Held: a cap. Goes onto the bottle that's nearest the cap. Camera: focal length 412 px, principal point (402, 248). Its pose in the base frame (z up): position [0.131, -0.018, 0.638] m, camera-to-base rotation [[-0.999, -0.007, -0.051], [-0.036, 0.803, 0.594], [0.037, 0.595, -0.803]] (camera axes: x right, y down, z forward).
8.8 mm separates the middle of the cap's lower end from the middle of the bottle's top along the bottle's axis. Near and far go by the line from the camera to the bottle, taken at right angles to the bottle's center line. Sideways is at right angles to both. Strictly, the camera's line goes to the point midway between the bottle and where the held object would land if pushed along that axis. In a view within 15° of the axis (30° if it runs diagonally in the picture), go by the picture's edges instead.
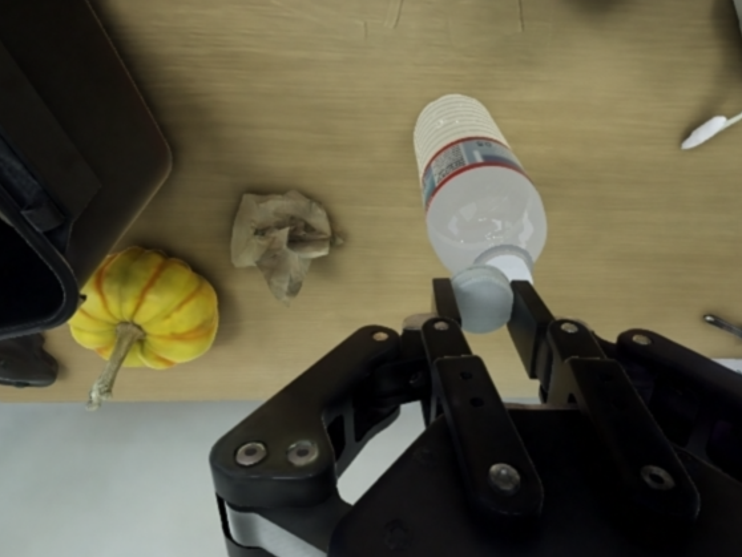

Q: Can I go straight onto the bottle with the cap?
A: Not yet. Tilt the cap's tail end 11.5° away from the viewer, pivoting on its leading end. Shift the cap 13.2 mm to the right and 10.1 mm away from the viewer. Then push it straight on.
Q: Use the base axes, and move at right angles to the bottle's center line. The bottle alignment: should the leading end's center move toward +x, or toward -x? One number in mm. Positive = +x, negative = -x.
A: -16.0
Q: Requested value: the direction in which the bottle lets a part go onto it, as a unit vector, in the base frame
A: [0.00, 0.00, -1.00]
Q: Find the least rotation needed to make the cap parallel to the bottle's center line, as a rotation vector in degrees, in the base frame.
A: [-11, -3, 0]
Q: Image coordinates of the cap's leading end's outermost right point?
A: (510, 283)
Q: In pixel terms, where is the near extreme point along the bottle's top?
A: (502, 268)
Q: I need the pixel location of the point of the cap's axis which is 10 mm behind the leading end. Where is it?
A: (480, 306)
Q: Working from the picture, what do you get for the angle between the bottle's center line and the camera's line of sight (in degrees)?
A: 44.6
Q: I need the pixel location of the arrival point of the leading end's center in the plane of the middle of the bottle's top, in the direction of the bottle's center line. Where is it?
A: (473, 279)
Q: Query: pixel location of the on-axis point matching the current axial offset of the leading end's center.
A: (512, 300)
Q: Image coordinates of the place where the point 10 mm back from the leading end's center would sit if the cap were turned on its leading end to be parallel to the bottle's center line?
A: (481, 309)
